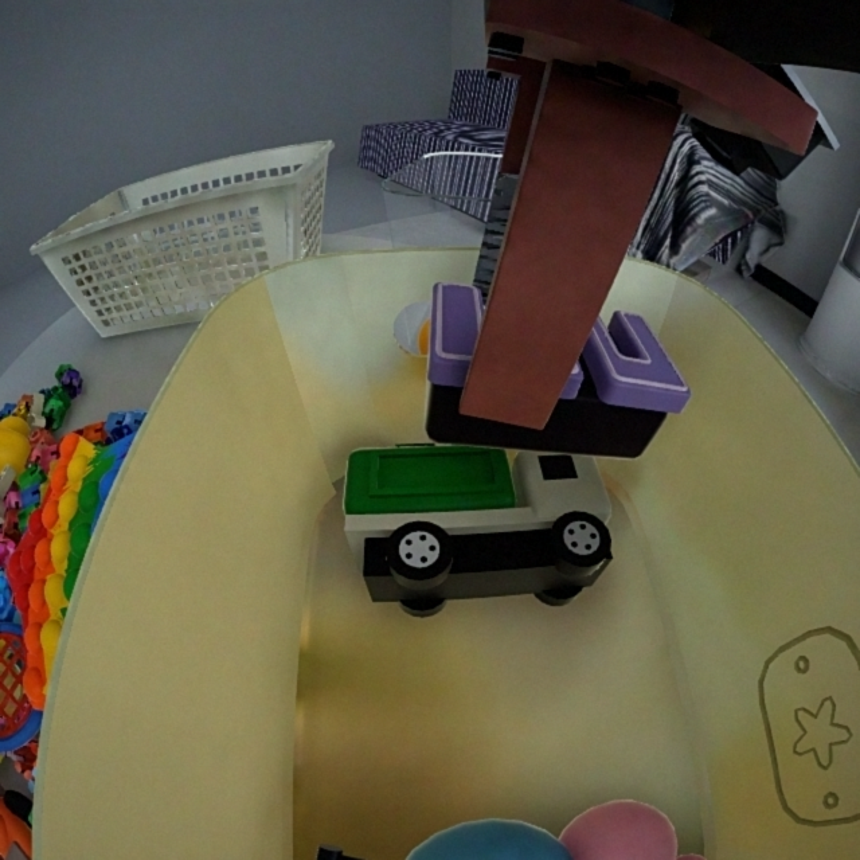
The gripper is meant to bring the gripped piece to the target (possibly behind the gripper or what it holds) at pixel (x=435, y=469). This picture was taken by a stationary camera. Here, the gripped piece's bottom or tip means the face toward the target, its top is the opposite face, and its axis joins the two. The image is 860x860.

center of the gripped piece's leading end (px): [531, 411]
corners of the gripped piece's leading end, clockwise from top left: [429, 364], [607, 385], [638, 463], [425, 445]
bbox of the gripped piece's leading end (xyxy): [425, 364, 638, 463]
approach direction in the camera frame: [0.01, 0.69, 0.73]
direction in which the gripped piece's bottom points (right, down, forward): [-0.10, 0.70, 0.71]
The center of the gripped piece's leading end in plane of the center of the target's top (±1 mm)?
no
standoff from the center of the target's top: 26.3 mm
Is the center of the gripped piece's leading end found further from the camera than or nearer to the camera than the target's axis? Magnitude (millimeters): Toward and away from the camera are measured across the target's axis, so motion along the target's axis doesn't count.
further, 6.2 mm
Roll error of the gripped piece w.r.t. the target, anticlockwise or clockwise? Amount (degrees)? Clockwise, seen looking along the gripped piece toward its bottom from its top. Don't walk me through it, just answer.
clockwise, 4°
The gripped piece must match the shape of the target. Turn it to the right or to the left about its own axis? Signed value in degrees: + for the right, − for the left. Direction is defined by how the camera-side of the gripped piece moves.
4
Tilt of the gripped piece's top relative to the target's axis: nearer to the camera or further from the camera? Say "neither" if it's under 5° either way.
neither
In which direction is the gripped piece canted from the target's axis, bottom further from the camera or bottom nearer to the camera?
nearer
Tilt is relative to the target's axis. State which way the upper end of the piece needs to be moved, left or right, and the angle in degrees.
Left, 6 degrees
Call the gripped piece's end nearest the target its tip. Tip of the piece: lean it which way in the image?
Right
